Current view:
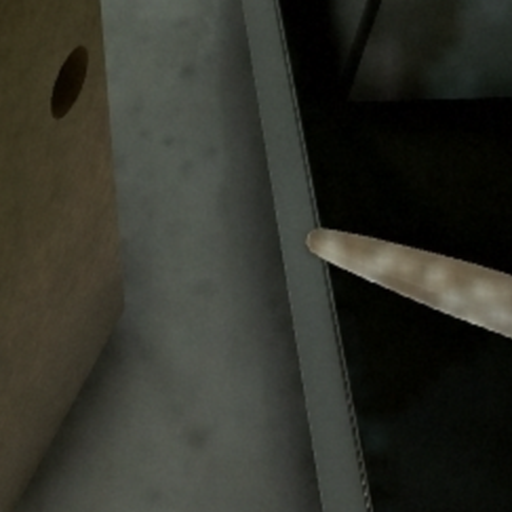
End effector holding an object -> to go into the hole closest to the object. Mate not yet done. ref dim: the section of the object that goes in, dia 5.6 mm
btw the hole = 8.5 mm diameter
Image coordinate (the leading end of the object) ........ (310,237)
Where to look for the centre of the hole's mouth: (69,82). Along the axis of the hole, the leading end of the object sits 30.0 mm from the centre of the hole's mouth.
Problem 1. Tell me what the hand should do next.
Swing the object's back end 4° down in the image and 19° away from the camera, pivoting on its leading end. Shift the object 6 mm up in the image and 3 mm toward the camera. Then guide it straight in.
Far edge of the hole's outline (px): (81,88)
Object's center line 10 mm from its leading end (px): (404,270)
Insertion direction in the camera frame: [-0.86, -0.39, 0.33]
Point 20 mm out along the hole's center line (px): (238,147)
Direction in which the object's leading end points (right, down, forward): [-0.72, -0.32, 0.62]
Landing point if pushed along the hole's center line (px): (58,135)
